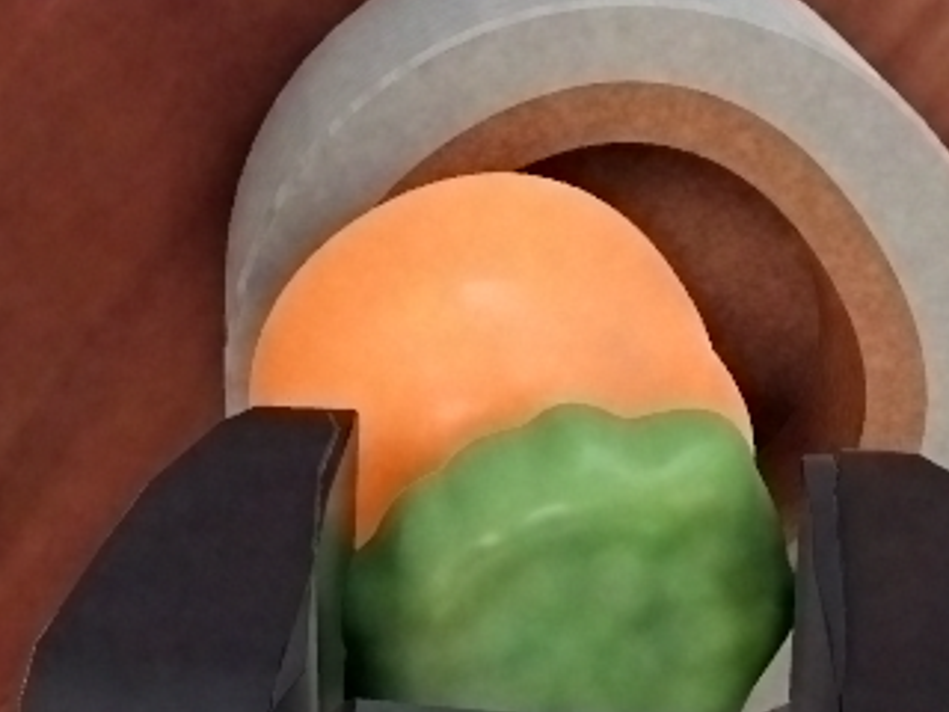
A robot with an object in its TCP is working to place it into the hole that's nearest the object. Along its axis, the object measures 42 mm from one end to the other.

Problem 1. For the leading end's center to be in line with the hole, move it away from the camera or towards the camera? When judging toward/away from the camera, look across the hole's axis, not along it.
away
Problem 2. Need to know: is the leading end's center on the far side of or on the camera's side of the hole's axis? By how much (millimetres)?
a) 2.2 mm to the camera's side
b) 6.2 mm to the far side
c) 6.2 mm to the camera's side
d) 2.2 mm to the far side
c
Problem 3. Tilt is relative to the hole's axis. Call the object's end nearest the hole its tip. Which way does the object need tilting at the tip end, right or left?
Right
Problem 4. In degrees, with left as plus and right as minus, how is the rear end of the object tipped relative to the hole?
-2°
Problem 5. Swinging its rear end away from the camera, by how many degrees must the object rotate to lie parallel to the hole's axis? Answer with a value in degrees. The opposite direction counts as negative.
-7
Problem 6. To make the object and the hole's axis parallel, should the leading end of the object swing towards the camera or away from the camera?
away
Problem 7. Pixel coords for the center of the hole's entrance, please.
(619, 384)
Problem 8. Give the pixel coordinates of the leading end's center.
(485, 389)
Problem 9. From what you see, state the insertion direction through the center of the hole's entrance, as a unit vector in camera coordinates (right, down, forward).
[0.03, -0.24, 0.97]
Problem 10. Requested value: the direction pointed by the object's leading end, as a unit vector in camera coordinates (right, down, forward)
[-0.04, -0.34, 0.94]
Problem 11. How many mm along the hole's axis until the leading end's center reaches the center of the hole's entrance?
8.3 mm
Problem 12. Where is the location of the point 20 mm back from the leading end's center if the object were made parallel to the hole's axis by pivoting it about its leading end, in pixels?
(508, 479)
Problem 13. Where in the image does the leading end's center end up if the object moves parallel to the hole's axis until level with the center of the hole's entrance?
(476, 356)
